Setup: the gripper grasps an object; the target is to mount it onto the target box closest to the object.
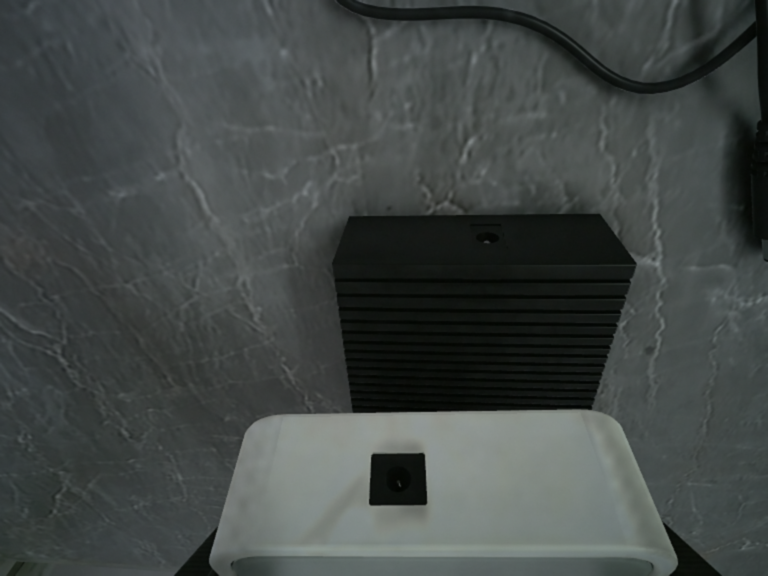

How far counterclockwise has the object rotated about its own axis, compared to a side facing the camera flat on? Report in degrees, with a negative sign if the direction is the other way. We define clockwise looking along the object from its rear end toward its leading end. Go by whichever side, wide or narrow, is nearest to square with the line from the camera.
-1

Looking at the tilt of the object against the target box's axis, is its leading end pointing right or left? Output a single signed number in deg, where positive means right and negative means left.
-3

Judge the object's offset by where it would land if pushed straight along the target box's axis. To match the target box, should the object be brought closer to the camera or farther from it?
Farther

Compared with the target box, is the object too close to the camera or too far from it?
Too close

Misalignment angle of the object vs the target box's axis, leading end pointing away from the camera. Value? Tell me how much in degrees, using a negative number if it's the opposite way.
-8

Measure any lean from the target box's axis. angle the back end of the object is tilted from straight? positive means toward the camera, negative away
-8°

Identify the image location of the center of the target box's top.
[464, 459]

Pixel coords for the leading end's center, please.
[428, 521]

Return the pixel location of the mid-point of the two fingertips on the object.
[429, 515]

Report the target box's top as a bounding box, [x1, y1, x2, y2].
[329, 263, 640, 573]

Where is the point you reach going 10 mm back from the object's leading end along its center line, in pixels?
[430, 566]

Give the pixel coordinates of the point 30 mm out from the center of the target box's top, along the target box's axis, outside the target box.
[471, 563]

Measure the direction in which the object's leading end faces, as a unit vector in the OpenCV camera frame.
[0.02, -0.67, 0.74]

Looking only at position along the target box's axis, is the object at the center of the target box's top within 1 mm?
No

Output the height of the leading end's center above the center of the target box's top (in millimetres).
25.6 mm

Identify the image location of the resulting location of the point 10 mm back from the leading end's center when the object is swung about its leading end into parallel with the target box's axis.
[427, 563]

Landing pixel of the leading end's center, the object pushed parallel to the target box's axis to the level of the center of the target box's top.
[428, 435]
